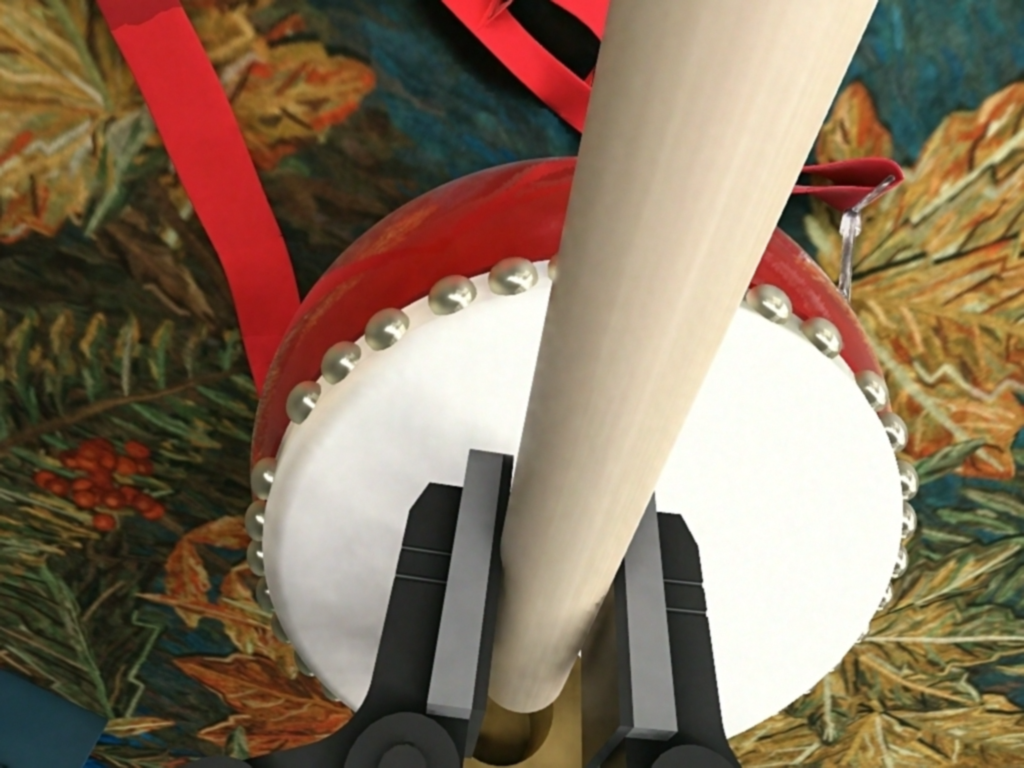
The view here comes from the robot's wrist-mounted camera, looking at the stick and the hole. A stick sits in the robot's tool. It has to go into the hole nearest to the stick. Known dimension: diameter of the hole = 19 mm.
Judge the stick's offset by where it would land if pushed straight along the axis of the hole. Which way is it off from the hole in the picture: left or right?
Right
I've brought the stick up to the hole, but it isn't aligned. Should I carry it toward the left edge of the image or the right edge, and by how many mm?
The left edge, 2.0 mm
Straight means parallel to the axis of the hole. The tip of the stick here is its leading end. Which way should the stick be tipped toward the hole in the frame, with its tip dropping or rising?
rising
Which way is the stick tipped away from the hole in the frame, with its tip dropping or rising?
dropping
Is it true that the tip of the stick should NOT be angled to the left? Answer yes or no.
no
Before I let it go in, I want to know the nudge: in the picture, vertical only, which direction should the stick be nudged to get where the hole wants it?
Down
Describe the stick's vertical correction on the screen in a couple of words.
Move it down
